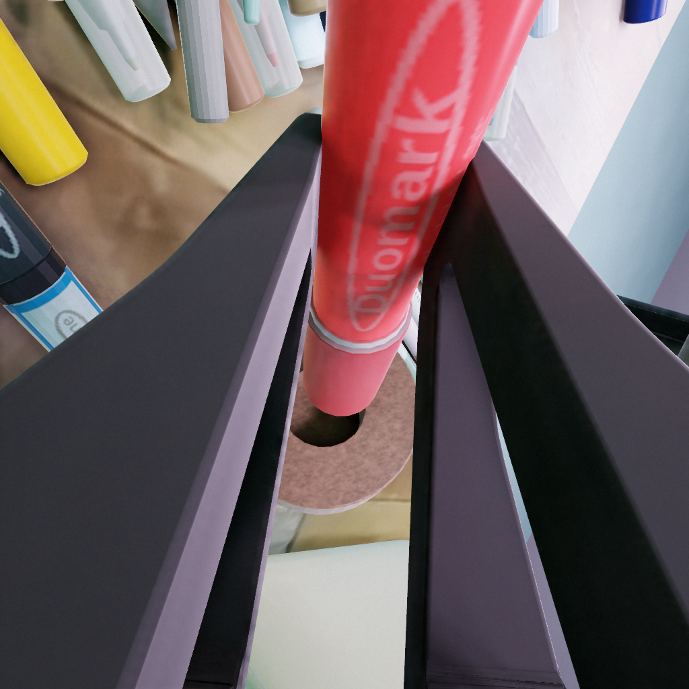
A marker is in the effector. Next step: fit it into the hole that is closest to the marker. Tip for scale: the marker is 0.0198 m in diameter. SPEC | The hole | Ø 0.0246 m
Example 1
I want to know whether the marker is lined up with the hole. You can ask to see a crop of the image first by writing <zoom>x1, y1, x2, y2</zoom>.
<zoom>170, 210, 450, 490</zoom>
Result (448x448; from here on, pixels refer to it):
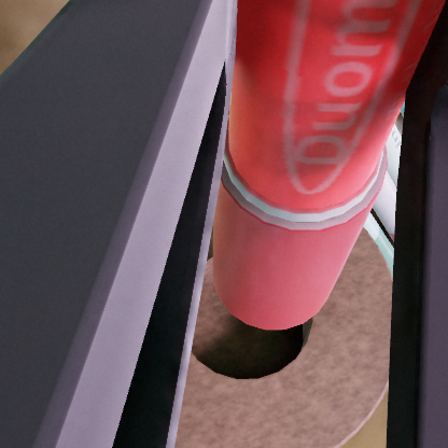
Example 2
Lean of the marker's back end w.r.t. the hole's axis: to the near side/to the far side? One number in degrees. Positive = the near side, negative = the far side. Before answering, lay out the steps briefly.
Leading end at (272,272)
50 mm back along its center line: (308,121)
If it were straight, that would be at (309,118)
The difference has a component of 3.6 px to the near side
At about 8.15 px/mm, that's 3.6 / 8.15 = 0.4 mm
Its back end leans asin(0.4 / 50) = 0° that way
Answer: 0
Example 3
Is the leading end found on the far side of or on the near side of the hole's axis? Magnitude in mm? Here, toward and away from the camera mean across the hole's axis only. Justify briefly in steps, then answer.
Leading end at (272,272), hole at (246,311)
Gap along the axis ≈ 17.3 mm
Pushed straight in, it lands at (265,303)
Its miss has a component of 12.4 px to the far side
Scale that way ≈ 5.22 px/mm
Offset = 12.4 / 5.22 = 2.4 mm
Answer: far side, 2.4 mm
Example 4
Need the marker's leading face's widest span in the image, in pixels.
121 px
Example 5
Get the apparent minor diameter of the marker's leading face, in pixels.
113 px
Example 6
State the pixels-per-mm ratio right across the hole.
5.4
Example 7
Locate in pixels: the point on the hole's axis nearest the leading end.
(250,282)
